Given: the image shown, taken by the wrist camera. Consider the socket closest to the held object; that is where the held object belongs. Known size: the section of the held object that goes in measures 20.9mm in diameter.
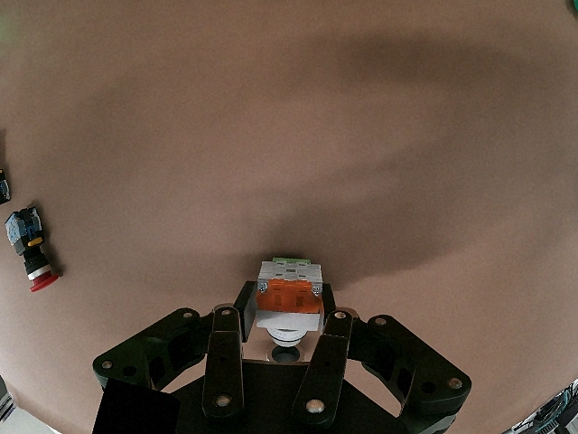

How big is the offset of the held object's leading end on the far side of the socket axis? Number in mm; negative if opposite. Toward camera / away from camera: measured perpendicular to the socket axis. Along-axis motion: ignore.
-1.8

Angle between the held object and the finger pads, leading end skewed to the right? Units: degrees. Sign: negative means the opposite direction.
-3

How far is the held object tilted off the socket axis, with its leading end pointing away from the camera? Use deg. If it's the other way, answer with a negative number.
4
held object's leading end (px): (286, 335)
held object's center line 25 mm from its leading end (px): (288, 309)
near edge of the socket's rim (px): (285, 364)
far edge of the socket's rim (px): (286, 344)
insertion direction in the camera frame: [-0.04, 0.96, 0.29]
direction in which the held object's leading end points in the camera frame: [-0.05, 0.93, 0.36]
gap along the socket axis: 21.1 mm
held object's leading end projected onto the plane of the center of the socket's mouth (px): (285, 355)
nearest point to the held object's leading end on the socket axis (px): (286, 334)
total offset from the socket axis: 1.8 mm
